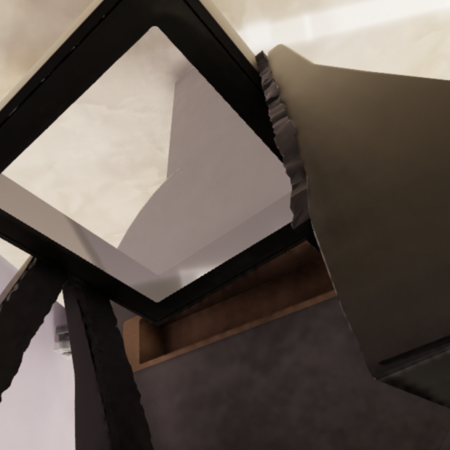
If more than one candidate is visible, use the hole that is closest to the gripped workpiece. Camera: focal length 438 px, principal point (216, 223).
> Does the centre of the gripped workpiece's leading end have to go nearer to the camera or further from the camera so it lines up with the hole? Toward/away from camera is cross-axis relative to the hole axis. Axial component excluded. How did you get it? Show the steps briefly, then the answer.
Leading end at (247, 258), hole at (224, 305)
Gap along the axis ≈ 11.0 mm
Pushed straight in, it lands at (268, 271)
Its miss has a component of 24.5 px nearer to the camera
Scale that way ≈ 2.58 px/mm
Offset = 24.5 / 2.58 = 9.5 mm
Answer: further
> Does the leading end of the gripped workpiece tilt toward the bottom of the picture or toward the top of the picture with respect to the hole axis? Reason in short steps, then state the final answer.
Leading end at (247, 258)
50 mm back along its center line: (106, 145)
If it were straight, that would be at (104, 175)
The difference has a component of 30.9 px toward the top of the picture
At about 4.8 px/mm, that's 30.9 / 4.8 = 6.4 mm
Its tail end leans asin(6.4 / 50) = 7° that way, so its leading end points toward the bottom of the picture
Answer: down
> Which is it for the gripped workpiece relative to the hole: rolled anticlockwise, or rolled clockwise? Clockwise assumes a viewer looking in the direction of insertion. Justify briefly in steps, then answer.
Across its leading end, its midline runs from (157, 311) to (360, 192)
Matched to the hole, that would run from (158, 301) to (364, 202)
So it's rolled about 6° anticlockwise
Answer: anticlockwise
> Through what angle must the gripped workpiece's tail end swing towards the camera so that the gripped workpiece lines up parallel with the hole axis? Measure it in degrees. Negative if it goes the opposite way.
8
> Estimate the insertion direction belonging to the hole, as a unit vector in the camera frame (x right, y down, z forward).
[0.62, 0.39, 0.68]
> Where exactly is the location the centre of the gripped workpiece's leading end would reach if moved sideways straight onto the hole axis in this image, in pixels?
(201, 295)
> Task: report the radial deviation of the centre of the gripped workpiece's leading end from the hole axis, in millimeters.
17.7 mm
